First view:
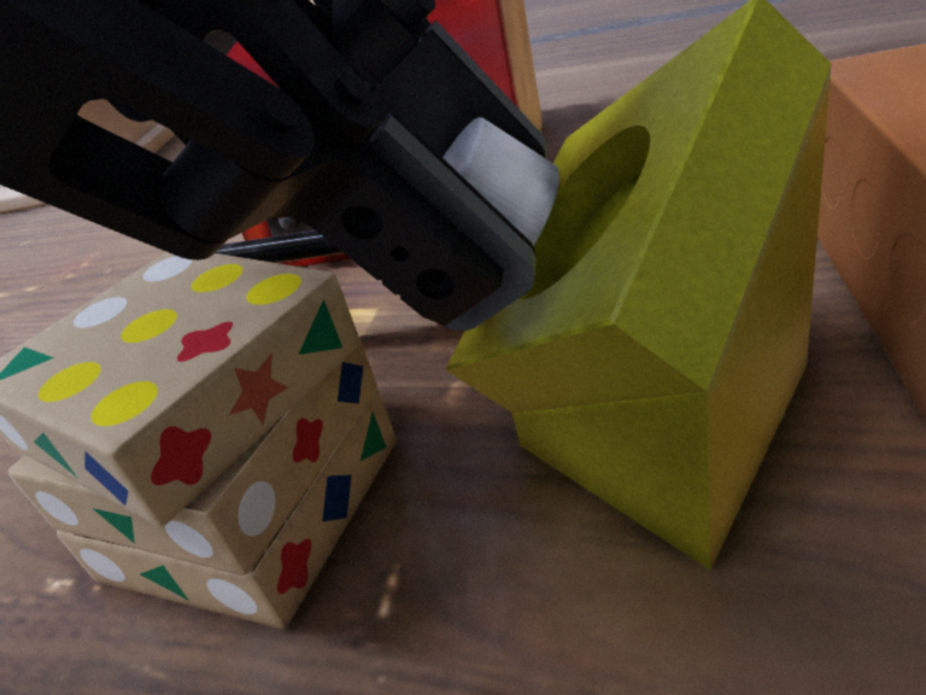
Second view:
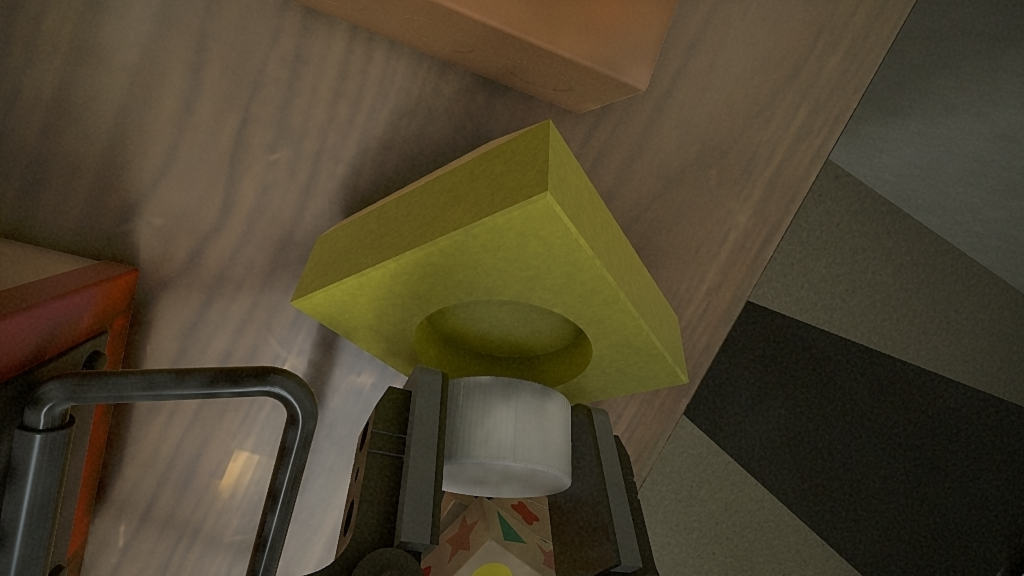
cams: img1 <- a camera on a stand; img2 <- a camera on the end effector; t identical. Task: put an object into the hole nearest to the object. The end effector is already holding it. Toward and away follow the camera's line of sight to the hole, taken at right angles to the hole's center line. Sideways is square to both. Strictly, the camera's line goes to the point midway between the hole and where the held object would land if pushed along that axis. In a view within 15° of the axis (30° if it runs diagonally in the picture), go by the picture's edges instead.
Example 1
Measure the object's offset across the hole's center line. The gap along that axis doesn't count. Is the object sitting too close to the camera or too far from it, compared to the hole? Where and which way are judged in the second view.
Too far

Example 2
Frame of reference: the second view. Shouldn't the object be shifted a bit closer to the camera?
Yes

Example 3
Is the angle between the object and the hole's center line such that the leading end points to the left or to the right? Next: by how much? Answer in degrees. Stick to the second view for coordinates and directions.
Left, 1°

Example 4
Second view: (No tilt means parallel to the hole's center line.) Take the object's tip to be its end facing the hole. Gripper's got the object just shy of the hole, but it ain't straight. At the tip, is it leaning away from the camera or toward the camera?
Toward

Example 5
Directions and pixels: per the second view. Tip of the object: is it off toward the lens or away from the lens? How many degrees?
Toward the lens, 4°
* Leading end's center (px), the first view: [507, 242]
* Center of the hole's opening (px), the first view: [574, 213]
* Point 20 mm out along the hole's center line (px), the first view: [498, 154]
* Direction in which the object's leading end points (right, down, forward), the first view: [0.84, 0.46, 0.28]
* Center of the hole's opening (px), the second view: [502, 352]
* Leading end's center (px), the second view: [496, 405]
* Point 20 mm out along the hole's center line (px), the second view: [494, 434]
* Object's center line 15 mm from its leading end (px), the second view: [492, 467]
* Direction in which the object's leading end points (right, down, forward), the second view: [0.05, -0.84, 0.55]
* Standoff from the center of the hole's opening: 0.8 cm
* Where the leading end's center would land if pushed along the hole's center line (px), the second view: [499, 377]
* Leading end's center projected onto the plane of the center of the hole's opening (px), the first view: [535, 262]

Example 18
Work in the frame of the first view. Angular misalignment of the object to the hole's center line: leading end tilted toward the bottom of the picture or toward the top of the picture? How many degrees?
Up, 5°
